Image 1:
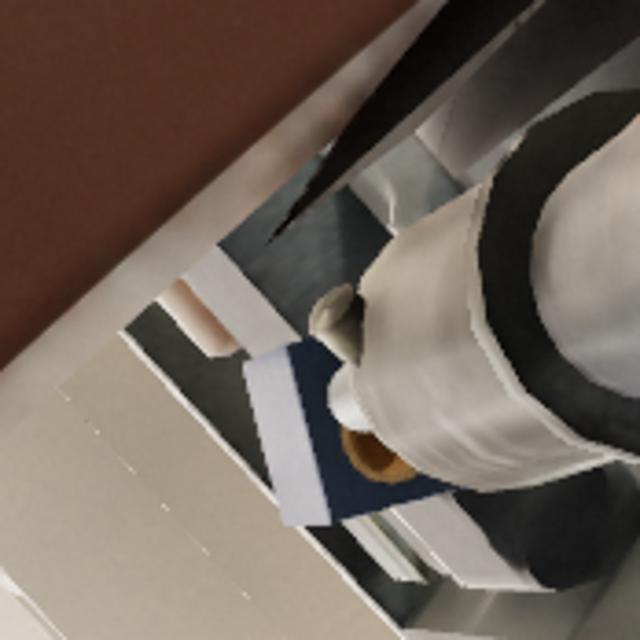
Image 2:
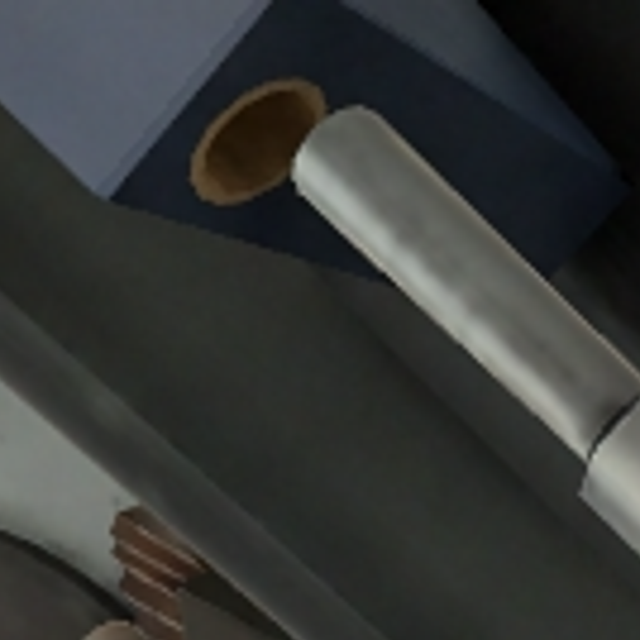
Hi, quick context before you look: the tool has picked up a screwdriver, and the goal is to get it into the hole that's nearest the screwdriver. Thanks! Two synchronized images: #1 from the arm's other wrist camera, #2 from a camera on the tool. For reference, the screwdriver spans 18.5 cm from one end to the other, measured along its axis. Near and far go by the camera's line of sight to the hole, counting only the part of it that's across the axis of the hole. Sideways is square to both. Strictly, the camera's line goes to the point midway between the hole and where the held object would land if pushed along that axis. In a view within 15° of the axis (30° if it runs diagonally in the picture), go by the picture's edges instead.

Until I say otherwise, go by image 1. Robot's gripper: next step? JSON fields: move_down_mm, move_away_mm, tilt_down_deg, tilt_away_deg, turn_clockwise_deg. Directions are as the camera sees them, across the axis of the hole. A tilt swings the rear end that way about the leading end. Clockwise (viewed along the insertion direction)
{"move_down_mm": 4.3, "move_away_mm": 3.2, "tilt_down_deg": 1, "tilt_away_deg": 0, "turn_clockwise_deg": 0}
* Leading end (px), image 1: [361, 396]
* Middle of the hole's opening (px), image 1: [389, 431]
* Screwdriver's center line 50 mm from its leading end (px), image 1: [516, 339]
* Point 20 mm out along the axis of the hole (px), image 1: [442, 419]
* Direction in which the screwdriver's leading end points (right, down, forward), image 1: [-0.31, 0.13, 0.94]
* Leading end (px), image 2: [329, 144]
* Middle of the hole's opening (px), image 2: [260, 143]
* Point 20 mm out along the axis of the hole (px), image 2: [504, 394]
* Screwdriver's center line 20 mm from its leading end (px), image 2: [577, 397]
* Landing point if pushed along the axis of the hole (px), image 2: [272, 84]
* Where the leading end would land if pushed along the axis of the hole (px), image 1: [352, 399]
